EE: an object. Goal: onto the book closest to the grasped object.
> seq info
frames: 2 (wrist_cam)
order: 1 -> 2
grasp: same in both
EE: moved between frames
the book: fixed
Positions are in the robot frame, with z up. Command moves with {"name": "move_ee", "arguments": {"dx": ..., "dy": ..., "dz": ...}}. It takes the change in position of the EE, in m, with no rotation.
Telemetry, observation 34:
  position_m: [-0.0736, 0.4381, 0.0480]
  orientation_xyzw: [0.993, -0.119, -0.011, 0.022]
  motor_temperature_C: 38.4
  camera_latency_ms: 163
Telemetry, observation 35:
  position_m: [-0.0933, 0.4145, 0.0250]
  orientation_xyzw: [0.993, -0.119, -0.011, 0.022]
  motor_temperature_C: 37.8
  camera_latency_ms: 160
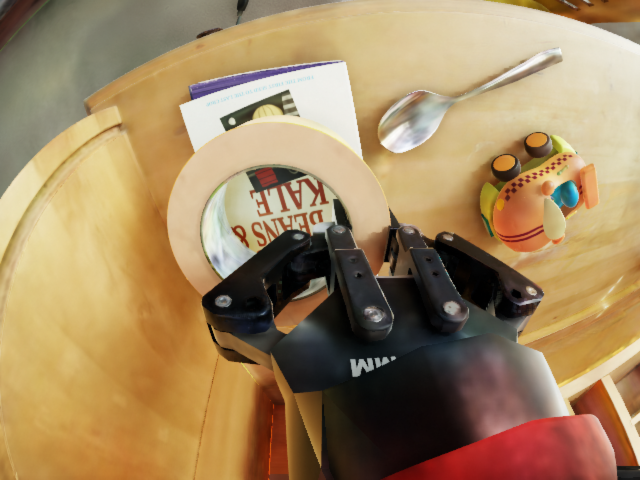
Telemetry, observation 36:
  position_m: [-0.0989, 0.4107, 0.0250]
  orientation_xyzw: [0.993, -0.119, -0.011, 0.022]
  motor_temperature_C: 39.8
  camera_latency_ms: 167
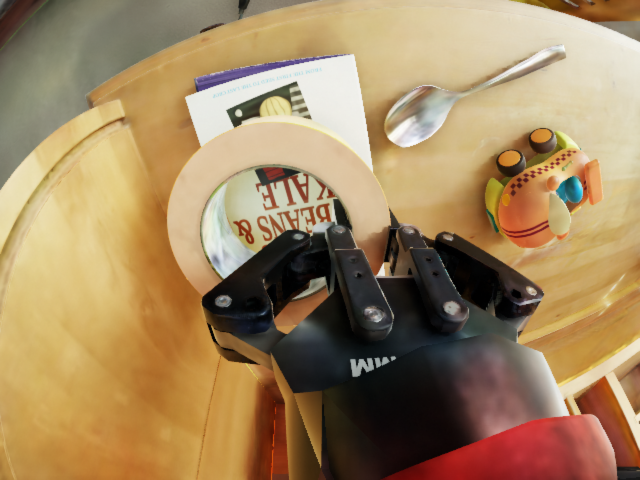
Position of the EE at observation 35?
[-0.0933, 0.4145, 0.0250]
